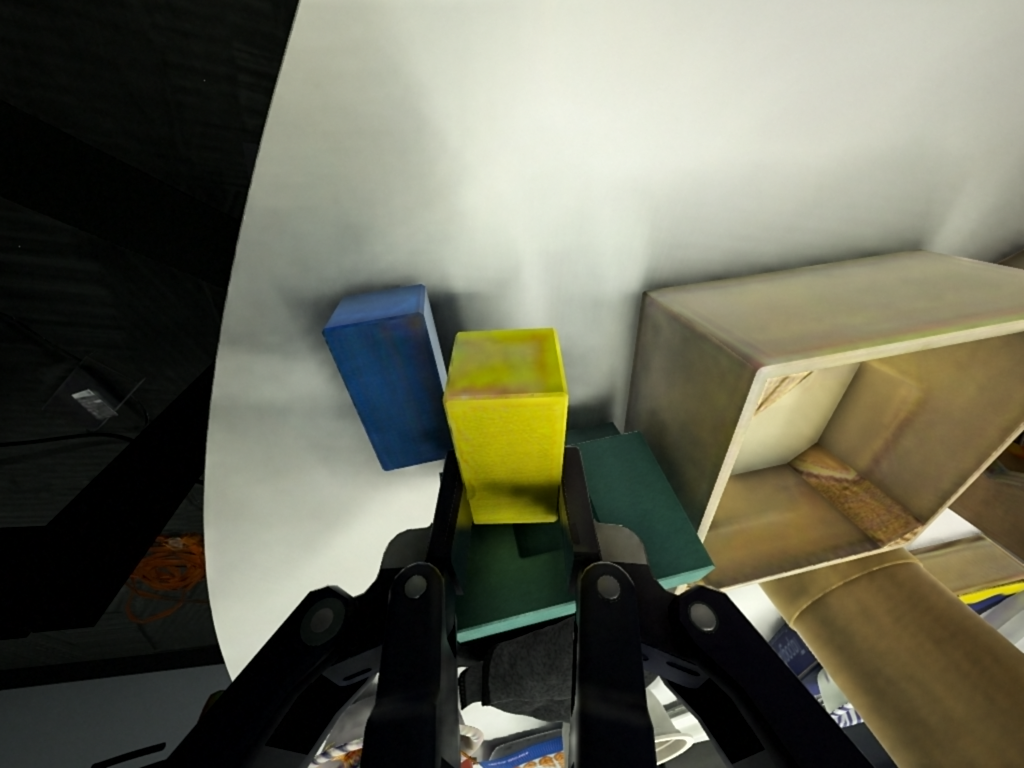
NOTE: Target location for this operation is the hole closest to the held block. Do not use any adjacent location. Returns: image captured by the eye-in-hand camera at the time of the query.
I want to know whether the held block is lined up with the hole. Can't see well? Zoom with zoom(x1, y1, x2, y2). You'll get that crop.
zoom(320, 230, 690, 600)
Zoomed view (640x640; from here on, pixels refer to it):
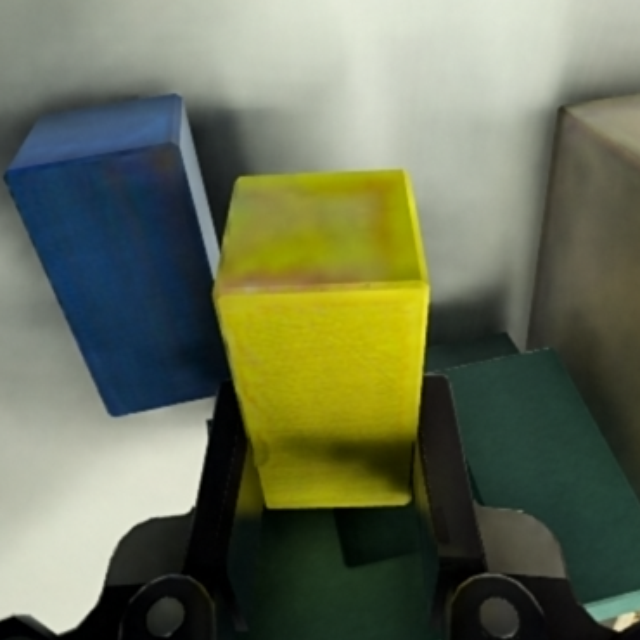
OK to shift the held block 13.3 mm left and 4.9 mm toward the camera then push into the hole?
No. That move goes the wrong way. Swing the held block's rear end 6 deg toward the camera, pivoting on its leading end. Roll it 11 deg counterclockwise, as seen from its rear end. Move the held block 13.3 mm right and 4.9 mm toward the camera. Then push it straight in.
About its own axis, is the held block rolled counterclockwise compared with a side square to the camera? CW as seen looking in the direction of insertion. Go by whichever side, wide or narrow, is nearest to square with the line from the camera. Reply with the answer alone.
no
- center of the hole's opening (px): (400, 479)
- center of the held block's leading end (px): (336, 445)
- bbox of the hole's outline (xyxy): [316, 404, 495, 569]
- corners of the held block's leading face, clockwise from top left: (273, 393), (398, 389), (410, 506), (263, 510)
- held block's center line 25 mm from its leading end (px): (330, 371)
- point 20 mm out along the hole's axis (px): (403, 435)
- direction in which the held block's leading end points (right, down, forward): [0.05, 0.74, 0.67]
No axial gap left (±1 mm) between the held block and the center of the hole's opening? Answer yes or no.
no
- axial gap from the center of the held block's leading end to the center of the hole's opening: 5.9 mm
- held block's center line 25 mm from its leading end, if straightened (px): (329, 382)
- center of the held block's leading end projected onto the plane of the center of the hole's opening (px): (337, 458)
